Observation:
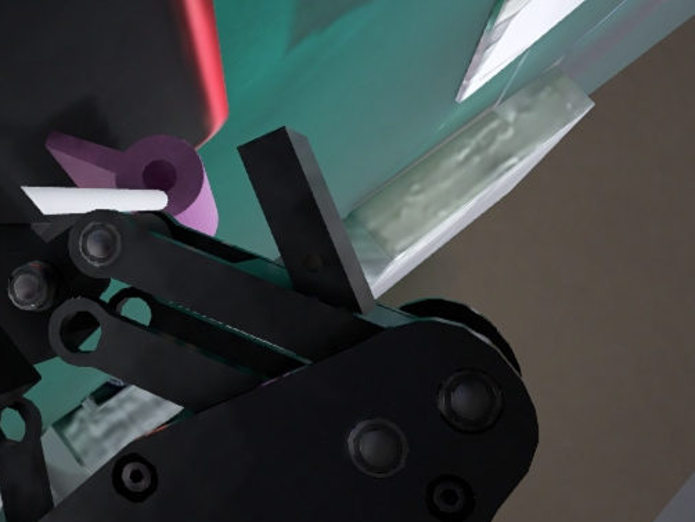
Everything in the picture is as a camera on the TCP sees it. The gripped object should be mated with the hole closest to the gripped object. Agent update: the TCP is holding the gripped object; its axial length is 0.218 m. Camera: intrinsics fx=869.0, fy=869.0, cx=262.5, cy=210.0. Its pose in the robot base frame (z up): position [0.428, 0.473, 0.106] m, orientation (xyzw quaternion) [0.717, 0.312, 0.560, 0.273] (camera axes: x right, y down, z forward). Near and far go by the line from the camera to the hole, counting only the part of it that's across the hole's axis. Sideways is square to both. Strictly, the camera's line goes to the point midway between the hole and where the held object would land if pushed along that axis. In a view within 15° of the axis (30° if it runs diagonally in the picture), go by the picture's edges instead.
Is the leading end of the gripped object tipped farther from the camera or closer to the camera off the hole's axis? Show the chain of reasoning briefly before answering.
Leading end at (159, 200)
50 mm back along its center line: (73, 200)
If it were straight, that would be at (120, 125)
The difference has a component of 41.1 px closer to the camera
At about 5.02 px/mm, that's 41.1 / 5.02 = 8.2 mm
Its back end leans asin(8.2 / 50) = 9° that way, so its leading end points farther from the camera
So: farther

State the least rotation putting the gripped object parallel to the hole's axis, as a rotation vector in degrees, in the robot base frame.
[-1, -6, -18]

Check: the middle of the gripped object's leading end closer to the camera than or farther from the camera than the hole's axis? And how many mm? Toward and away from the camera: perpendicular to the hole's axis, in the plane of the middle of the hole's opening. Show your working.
Leading end at (159, 200), hole at (159, 176)
Gap along the axis ≈ 1.6 mm
Pushed straight in, it lands at (160, 201)
Its miss has a component of 23.2 px closer to the camera
Scale that way ≈ 3.88 px/mm
Offset = 23.2 / 3.88 = 6.0 mm
So: 6.0 mm closer

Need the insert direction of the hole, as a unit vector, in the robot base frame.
[0.98, -0.19, 0.00]

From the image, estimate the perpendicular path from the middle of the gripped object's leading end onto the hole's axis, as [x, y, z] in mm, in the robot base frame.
[0.7, 3.8, -5.3]

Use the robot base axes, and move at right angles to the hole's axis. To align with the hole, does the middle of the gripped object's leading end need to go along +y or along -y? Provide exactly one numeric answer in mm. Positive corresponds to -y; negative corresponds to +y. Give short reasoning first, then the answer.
Move right ≈ 2.6 mm, along [0.19, 0.96, 0.21]
Move farther from the camera ≈ 6.0 mm, along [0.04, 0.21, -0.98]
y: 2.6 × 0.96 + 6.0 × 0.21 = 3.8 mm
So: -3.8

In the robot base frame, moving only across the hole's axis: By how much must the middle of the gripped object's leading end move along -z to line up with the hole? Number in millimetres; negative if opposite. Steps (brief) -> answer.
Move right ≈ 2.6 mm, along [0.19, 0.96, 0.21]
Move farther from the camera ≈ 6.0 mm, along [0.04, 0.21, -0.98]
z: 2.6 × 0.21 + 6.0 × -0.98 = -5.3 mm
So: 5.3
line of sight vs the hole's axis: 20 degrees
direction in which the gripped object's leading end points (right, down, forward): [0.20, -0.01, 0.98]
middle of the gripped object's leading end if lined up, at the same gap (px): (158, 174)
